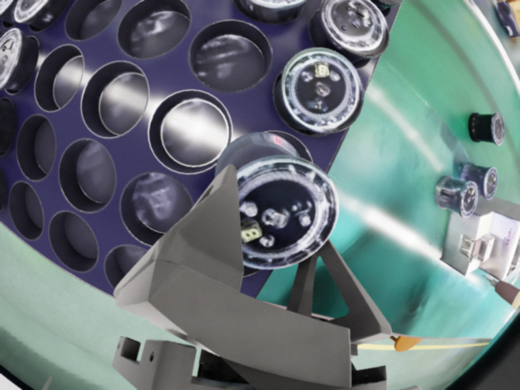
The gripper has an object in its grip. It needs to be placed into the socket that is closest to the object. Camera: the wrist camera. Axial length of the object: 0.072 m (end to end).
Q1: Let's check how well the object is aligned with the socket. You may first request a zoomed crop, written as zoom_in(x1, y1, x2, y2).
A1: zoom_in(140, 80, 340, 280)
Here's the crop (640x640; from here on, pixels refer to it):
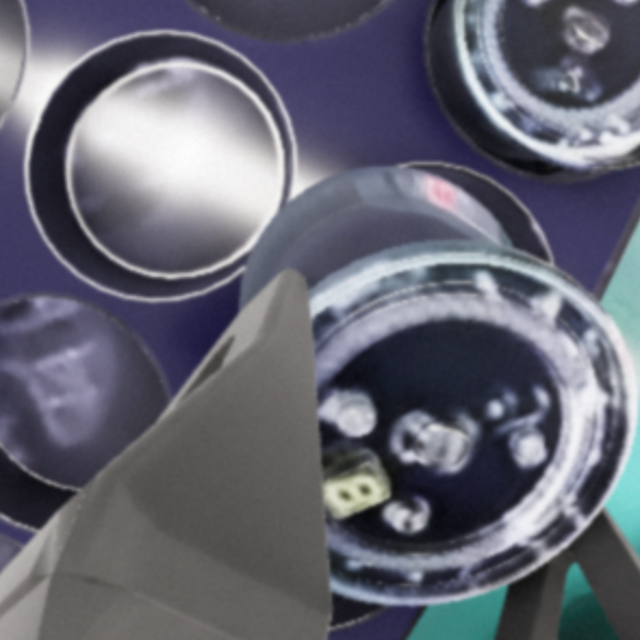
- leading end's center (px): (379, 301)
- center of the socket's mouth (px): (429, 296)
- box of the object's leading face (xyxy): [240, 165, 511, 420]
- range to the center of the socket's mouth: 21.0 cm
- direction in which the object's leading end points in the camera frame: [-0.16, -0.44, 0.89]
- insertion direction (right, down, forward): [-0.14, -0.23, 0.96]

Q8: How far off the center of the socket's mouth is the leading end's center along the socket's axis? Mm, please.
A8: Can't tell exactly from nearly end-on: roughly 3 to 25 mm. A side view would help.
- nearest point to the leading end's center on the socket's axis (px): (443, 306)
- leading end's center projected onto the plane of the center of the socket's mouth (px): (371, 292)

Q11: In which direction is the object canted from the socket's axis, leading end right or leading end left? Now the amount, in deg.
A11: 1° left

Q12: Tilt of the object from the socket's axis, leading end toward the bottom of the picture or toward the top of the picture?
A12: up

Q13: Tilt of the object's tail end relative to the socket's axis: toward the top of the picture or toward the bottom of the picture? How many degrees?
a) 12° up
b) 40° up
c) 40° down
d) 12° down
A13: d
